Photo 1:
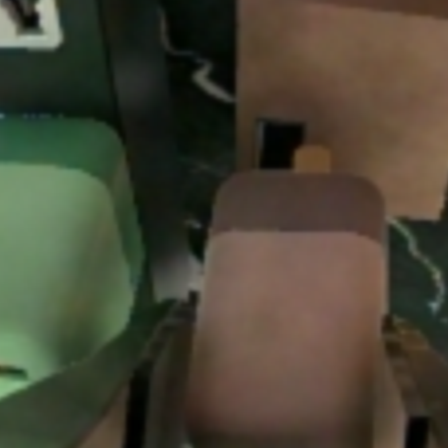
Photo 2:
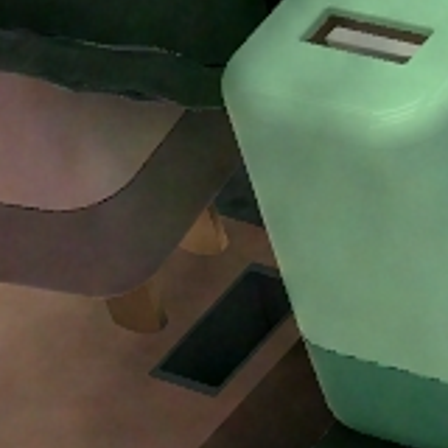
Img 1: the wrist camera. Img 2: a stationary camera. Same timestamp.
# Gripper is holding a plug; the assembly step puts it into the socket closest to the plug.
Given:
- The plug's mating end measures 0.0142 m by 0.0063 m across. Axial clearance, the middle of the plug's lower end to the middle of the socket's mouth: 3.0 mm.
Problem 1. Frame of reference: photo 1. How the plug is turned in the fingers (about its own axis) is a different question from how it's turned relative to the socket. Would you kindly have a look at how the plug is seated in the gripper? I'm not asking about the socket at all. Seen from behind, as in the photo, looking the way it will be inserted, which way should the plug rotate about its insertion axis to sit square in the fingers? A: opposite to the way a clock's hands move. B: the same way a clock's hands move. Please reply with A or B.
B
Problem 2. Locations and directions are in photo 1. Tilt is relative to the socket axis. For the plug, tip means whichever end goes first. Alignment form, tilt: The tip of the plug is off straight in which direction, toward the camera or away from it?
The tip is off straight by 2° toward the camera.
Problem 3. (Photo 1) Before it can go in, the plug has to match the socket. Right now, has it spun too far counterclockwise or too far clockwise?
counterclockwise
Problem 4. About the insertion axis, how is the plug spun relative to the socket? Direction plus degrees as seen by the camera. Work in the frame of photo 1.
CCW 8°
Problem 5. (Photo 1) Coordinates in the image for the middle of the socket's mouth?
(278, 155)
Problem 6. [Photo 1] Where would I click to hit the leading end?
(315, 171)
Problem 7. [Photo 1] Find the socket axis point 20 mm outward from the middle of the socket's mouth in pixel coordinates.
(265, 239)
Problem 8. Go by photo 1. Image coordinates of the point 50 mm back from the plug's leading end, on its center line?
(291, 420)
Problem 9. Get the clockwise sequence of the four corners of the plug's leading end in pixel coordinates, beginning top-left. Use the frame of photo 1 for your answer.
(295, 145), (330, 145), (335, 196), (302, 196)
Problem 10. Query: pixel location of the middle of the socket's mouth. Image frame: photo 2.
(234, 328)
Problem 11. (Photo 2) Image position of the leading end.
(173, 289)
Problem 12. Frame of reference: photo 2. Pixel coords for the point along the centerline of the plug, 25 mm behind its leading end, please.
(105, 103)
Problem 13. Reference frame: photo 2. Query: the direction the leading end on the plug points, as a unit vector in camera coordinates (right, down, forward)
[0.27, 0.75, 0.60]
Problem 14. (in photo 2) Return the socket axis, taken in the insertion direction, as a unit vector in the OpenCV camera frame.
[0.27, 0.73, 0.63]
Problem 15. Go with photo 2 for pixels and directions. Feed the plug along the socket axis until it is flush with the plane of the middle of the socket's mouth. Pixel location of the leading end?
(181, 310)
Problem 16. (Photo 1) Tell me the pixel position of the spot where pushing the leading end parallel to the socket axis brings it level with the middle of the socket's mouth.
(317, 159)
